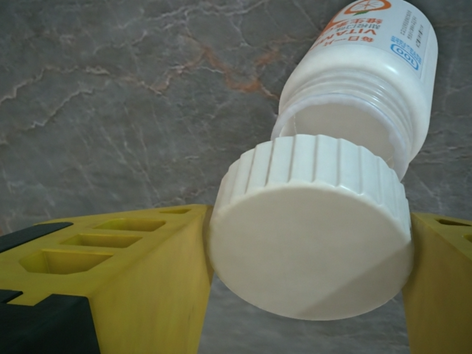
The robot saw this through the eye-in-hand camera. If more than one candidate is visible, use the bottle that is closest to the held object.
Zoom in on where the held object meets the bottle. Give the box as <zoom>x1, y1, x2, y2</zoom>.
<zoom>160, 40, 450, 330</zoom>
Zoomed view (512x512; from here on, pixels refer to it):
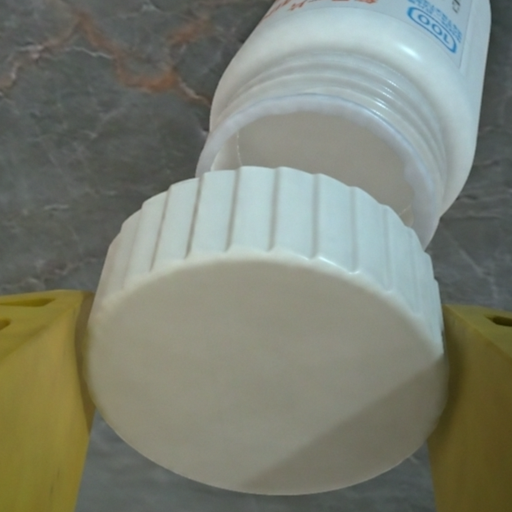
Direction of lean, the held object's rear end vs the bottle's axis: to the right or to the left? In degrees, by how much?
right, 11.5 degrees
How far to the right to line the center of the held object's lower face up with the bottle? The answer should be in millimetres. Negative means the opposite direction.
+0.8
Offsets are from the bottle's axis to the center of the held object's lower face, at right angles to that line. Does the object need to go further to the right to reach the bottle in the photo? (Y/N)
Y
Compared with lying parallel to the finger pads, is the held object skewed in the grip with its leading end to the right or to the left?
right
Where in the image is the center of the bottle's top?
[307, 208]
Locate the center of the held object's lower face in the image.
[264, 302]
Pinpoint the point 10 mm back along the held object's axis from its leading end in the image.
[259, 360]
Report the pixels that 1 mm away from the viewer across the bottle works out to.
5.6
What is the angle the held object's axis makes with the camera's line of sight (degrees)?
43.2 degrees
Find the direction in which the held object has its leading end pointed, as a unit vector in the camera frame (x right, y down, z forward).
[0.17, -0.63, 0.76]
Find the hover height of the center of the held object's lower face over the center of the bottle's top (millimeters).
23.6 mm
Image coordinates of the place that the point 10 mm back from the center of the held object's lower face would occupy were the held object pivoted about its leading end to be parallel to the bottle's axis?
[243, 353]
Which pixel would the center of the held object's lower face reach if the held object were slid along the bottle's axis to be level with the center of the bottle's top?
[302, 205]
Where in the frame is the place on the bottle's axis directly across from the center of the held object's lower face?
[270, 305]
